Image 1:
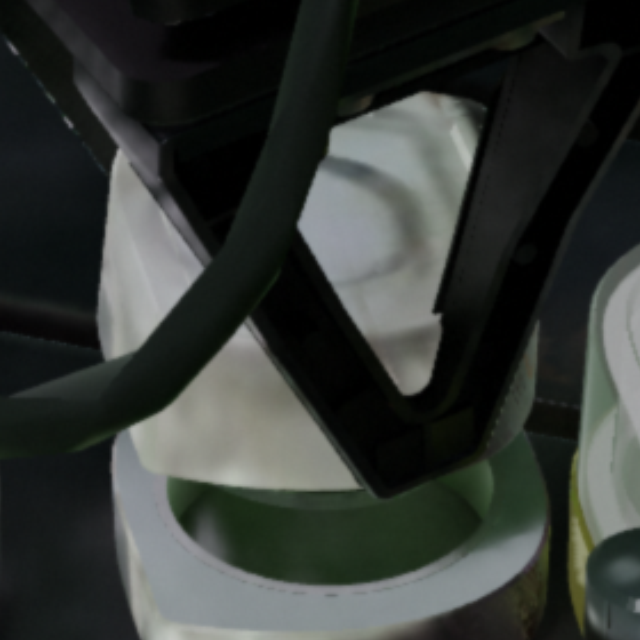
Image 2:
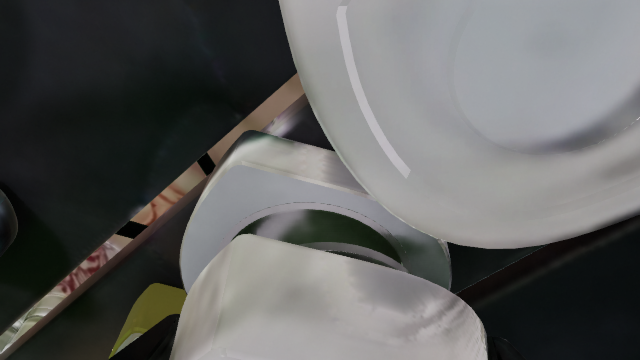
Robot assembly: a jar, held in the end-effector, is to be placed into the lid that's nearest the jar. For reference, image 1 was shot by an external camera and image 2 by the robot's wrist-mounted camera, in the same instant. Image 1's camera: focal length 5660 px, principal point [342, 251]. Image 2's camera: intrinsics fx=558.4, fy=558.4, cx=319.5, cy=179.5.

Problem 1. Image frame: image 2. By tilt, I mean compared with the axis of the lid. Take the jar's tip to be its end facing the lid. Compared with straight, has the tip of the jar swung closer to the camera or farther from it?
closer
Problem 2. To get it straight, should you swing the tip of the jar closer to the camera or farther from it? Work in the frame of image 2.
farther
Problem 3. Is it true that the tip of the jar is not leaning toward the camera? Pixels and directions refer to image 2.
No
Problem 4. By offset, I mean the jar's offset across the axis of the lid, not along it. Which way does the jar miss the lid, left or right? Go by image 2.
right
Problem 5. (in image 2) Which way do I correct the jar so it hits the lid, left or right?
left
